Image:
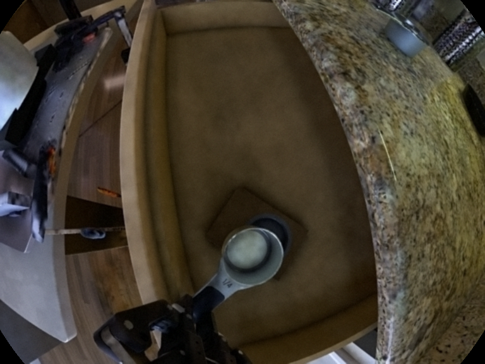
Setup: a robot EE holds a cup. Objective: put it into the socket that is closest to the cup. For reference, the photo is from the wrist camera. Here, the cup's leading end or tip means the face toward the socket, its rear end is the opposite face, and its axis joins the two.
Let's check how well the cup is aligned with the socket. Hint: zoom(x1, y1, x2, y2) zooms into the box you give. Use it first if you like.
zoom(170, 190, 310, 330)
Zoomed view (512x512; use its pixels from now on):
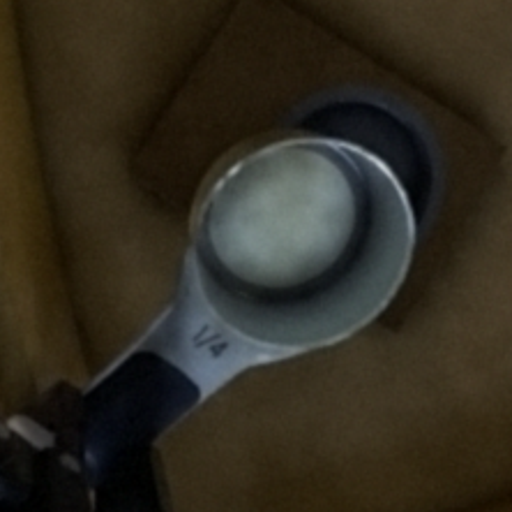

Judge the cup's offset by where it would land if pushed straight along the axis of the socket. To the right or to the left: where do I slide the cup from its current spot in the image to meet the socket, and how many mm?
To the right, 29.5 mm

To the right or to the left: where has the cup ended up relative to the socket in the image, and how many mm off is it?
To the left, 29.5 mm

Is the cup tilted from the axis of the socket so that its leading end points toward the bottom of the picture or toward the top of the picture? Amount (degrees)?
Up, 11°

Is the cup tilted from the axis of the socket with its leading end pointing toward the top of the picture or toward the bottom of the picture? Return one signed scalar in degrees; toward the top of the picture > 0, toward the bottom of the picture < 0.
+11

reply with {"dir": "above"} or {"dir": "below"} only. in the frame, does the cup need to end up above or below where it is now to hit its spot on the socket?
{"dir": "above"}

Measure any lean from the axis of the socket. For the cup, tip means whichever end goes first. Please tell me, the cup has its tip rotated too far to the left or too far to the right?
Too far to the left.

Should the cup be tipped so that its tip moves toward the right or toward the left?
Its tip should move toward the right.
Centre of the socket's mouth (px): [354, 180]
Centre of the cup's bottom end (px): [283, 218]
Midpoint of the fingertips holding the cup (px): [86, 436]
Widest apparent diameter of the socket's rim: 163 px
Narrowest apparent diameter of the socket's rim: 157 px
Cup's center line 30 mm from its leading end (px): [312, 256]
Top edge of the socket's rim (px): [353, 99]
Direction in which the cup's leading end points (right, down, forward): [-0.21, 0.01, 0.98]

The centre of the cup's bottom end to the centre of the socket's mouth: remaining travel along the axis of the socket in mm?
Can't tell exactly from nearly end-on: roughly 29 to 55 mm. A look from the side would settle it.
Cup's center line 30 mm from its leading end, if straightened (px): [297, 234]
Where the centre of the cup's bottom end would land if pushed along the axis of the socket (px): [269, 203]
